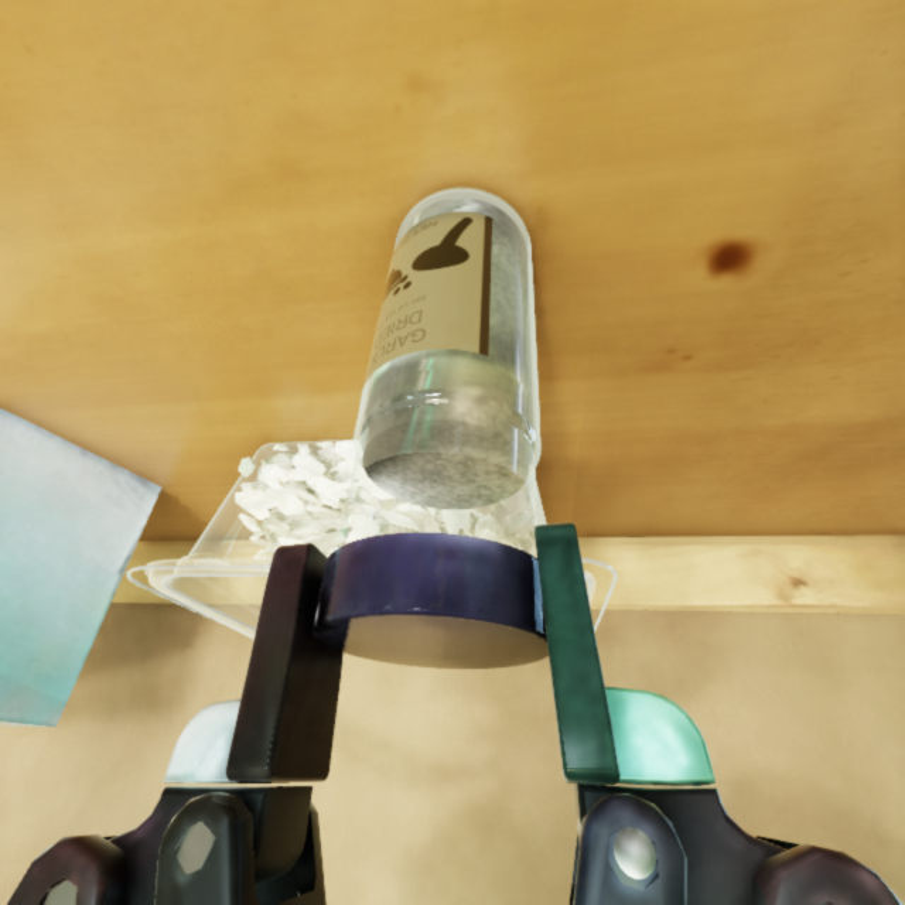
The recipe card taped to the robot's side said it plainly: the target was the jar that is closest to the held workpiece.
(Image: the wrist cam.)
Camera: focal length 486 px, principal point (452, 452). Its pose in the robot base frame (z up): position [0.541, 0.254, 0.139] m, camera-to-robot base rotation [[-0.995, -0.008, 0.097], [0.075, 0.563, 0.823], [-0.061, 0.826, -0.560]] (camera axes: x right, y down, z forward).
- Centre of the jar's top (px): (445, 471)
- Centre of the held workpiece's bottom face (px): (439, 578)
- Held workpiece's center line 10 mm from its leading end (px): (435, 630)
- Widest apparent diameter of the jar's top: 168 px
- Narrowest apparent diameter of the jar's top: 89 px
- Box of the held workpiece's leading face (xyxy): [325, 531, 552, 610]
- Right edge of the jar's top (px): (528, 477)
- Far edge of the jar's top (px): (442, 509)
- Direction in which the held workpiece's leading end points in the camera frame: [0.05, -0.83, 0.55]
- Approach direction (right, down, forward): [0.06, -0.83, 0.56]
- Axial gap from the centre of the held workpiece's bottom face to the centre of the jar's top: 23.3 mm
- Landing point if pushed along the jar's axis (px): (446, 478)
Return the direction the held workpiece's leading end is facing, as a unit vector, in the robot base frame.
[0.01, -0.01, -1.00]
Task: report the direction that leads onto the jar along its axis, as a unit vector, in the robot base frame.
[0.00, 0.00, -1.00]
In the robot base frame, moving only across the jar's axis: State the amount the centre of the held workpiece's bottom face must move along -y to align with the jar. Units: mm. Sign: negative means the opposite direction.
3.0
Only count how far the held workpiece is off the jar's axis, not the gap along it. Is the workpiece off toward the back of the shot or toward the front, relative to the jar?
Toward the back
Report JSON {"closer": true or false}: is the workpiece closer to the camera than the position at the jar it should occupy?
{"closer": false}
